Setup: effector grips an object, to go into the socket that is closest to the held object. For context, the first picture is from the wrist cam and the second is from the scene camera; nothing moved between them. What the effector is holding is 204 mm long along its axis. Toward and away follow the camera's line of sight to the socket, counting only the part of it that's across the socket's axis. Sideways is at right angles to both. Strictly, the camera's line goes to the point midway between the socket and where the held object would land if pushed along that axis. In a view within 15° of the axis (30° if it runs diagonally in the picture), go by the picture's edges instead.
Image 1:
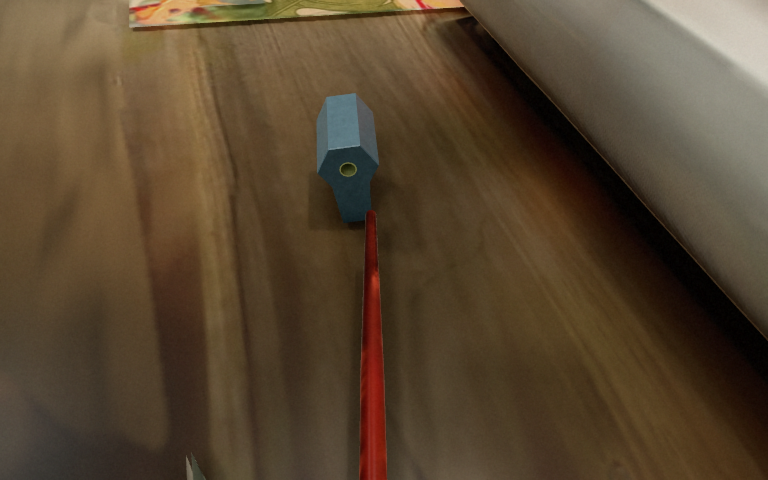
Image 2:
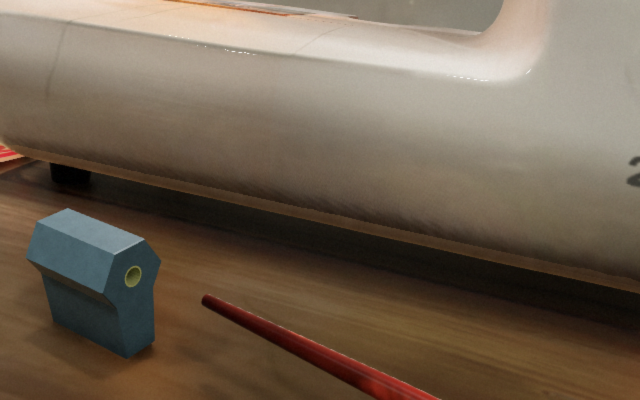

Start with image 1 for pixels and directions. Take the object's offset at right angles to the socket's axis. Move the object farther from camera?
No
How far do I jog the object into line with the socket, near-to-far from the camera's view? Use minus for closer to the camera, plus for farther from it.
-3 mm
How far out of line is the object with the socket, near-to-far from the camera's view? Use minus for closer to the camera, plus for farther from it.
+3 mm
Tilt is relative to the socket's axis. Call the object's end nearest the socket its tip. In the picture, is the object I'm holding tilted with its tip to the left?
No
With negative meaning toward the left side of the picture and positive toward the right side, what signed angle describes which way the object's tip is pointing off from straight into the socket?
+4°
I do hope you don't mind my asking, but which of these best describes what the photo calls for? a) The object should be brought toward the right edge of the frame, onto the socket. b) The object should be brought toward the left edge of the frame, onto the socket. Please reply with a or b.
b
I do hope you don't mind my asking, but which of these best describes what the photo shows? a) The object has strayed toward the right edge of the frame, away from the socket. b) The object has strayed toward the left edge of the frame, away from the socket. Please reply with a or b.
a
